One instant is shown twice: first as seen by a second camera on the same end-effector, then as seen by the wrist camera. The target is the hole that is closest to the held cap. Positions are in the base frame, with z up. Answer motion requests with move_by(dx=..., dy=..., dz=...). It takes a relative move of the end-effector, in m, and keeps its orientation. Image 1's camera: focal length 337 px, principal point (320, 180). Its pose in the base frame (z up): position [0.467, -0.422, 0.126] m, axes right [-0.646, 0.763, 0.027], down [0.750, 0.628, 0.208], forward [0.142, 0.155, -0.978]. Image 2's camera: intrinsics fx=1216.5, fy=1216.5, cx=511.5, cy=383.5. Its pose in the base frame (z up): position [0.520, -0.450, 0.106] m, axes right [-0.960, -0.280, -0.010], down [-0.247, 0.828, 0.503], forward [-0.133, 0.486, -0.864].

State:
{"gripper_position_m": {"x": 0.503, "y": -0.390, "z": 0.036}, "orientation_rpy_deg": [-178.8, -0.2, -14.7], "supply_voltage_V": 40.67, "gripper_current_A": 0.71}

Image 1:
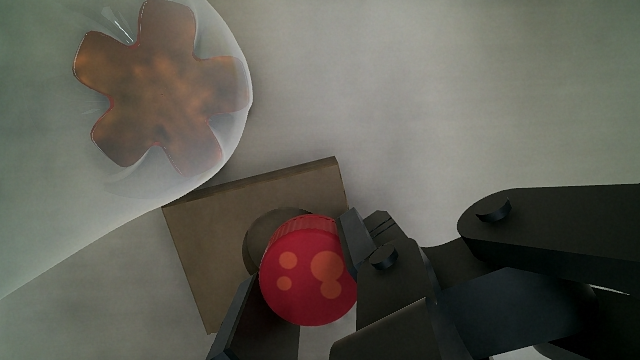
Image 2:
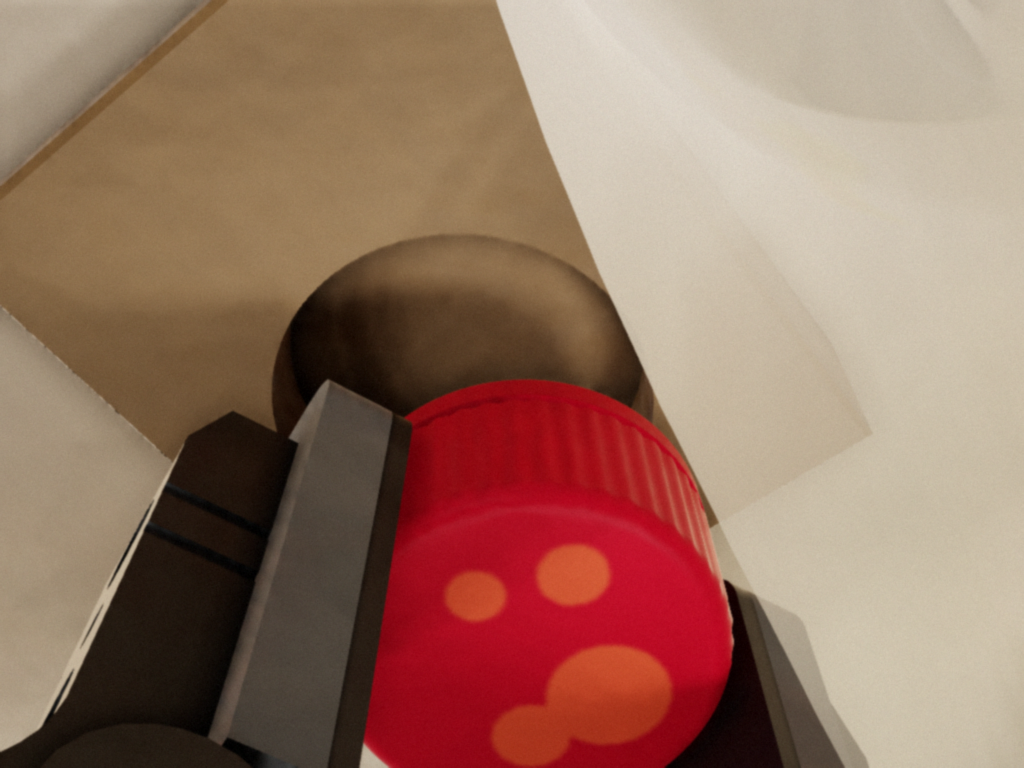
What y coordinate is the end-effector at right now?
-0.390 m
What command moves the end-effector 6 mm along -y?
move_by(dx=0.000, dy=-0.006, dz=0.000)
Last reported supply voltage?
40.67 V
